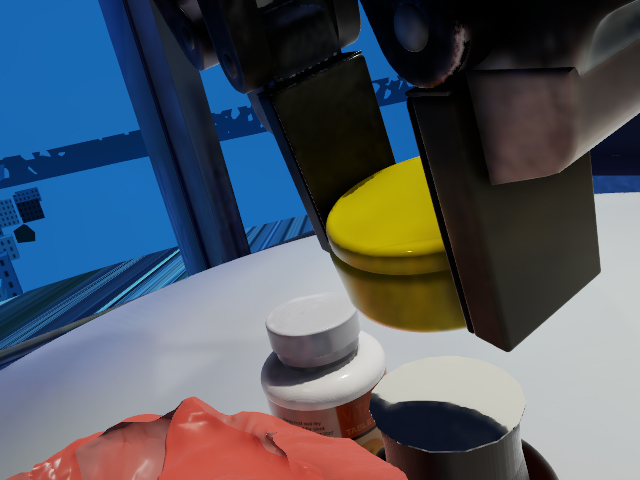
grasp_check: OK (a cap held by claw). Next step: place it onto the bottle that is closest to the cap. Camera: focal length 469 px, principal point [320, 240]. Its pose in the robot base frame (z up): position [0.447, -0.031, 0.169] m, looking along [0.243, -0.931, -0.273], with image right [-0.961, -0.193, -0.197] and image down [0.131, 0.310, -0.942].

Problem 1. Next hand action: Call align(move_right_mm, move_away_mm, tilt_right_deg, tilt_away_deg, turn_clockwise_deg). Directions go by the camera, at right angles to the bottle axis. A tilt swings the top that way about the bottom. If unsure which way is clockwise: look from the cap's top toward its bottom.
align(-4.3, 11.3, 6, 12, 0)
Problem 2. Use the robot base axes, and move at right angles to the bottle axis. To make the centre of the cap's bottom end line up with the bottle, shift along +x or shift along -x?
+x
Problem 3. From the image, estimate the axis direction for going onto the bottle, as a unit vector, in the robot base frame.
[0.00, 0.00, -1.00]
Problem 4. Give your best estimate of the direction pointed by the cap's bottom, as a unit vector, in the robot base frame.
[-0.09, -0.21, -0.97]
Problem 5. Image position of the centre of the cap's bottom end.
[445, 261]
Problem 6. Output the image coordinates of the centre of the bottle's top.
[443, 396]
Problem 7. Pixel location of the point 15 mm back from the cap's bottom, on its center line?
[428, 192]
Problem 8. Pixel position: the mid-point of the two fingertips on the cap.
[436, 265]
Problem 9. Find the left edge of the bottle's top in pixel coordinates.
[368, 401]
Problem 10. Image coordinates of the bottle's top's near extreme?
[449, 452]
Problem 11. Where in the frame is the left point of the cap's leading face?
[347, 281]
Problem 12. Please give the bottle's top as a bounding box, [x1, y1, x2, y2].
[369, 356, 524, 450]
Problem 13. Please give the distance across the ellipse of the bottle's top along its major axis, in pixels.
156 px
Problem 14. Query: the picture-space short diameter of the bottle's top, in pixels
95 px
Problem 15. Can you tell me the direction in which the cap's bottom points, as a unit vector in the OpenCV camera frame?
[0.32, 0.84, 0.44]
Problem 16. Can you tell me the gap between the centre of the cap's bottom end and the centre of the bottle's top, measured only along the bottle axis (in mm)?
38.4 mm
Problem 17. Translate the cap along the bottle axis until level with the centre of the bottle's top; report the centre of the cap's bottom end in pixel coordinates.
[468, 428]
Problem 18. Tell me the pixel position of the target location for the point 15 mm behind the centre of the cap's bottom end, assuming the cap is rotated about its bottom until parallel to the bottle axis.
[435, 185]
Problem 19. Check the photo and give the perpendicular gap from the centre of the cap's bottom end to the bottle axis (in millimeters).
12.1 mm
